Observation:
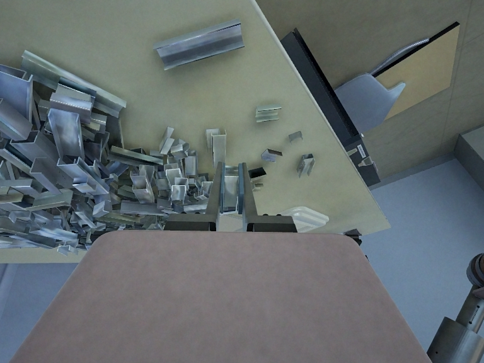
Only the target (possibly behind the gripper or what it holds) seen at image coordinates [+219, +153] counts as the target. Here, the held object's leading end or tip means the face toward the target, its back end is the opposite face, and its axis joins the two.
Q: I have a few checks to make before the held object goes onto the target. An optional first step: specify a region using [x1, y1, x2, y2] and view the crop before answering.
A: [150, 110, 270, 230]
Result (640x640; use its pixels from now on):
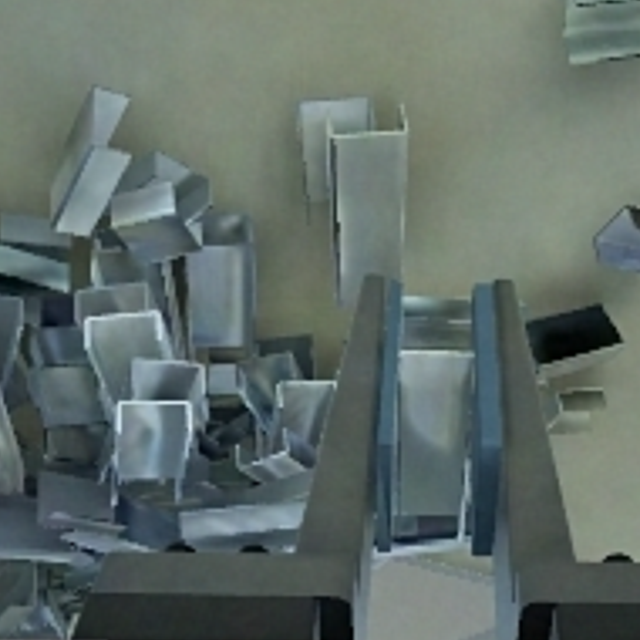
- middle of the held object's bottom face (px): x=433, y=440
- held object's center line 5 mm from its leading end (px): x=432, y=464
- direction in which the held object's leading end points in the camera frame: [-0.01, -0.80, 0.60]
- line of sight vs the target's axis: 52.9°
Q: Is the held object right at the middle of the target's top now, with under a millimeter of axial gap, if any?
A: no
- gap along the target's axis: 34.4 mm
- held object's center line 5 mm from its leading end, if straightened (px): x=437, y=465
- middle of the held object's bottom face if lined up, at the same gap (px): x=395, y=399
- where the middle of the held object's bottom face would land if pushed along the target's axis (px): x=406, y=279
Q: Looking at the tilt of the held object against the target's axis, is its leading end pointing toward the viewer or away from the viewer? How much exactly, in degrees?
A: away, 8.0°
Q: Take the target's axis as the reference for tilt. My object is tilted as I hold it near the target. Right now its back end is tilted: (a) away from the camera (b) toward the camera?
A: b
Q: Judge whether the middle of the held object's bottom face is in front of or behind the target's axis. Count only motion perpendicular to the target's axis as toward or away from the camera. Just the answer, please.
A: behind
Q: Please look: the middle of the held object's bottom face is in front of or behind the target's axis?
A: behind
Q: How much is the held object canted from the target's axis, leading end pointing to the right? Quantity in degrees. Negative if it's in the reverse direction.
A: 9.2
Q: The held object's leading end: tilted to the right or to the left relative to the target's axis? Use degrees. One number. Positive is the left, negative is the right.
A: -9.2
